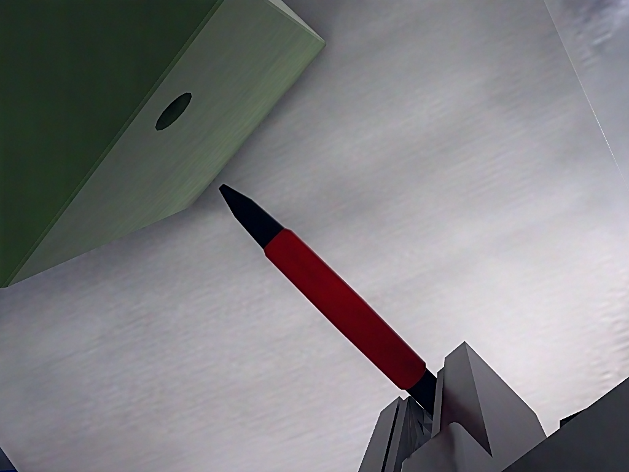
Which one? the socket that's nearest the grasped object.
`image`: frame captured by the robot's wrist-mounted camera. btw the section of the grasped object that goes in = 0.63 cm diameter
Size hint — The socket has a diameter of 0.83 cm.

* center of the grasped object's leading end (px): [221, 186]
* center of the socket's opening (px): [173, 111]
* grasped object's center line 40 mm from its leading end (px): [397, 360]
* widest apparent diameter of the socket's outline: 51 px
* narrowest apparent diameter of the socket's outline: 15 px
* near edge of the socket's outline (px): [168, 105]
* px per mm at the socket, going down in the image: 6.1
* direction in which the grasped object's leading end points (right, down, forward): [-0.71, -0.70, 0.00]
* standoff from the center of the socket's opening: 14.3 mm
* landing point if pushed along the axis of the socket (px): [156, 125]
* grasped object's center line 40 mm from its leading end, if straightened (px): [401, 353]
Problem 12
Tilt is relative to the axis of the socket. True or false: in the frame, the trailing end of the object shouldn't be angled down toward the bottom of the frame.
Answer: True
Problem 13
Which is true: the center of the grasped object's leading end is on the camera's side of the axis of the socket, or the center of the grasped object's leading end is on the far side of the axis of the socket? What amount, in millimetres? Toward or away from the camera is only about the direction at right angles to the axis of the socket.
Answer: camera's side, 1.7 mm
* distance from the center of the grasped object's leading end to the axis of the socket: 4.0 mm
